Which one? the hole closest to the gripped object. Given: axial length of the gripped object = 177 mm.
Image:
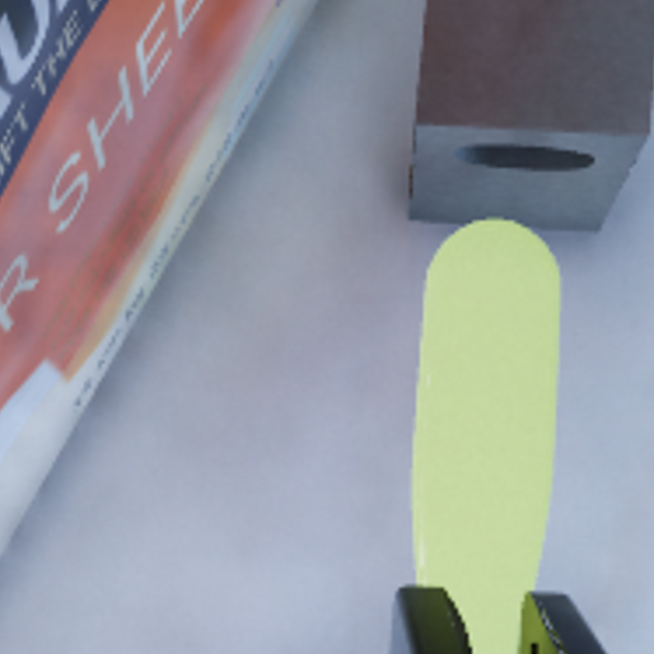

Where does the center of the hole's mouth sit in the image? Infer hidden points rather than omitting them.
(523, 157)
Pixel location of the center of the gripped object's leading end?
(497, 220)
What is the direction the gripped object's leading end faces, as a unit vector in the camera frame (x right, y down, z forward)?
[0.10, -0.99, 0.10]
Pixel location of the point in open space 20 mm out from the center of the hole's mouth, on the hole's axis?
(513, 274)
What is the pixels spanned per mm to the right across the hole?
6.2
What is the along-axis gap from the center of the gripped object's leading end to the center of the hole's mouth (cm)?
1.17 cm
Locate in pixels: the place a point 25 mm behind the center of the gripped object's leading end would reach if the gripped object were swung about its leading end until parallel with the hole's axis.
(485, 369)
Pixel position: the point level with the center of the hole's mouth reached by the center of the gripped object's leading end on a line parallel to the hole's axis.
(503, 152)
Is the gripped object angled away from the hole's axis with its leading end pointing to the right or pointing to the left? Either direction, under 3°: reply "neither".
neither
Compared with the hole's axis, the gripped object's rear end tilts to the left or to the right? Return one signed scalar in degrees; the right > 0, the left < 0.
0
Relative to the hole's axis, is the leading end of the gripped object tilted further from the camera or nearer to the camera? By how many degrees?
0°
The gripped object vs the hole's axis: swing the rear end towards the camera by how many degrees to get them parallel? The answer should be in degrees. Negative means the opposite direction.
0
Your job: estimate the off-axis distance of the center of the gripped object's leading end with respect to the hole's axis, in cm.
0.37 cm
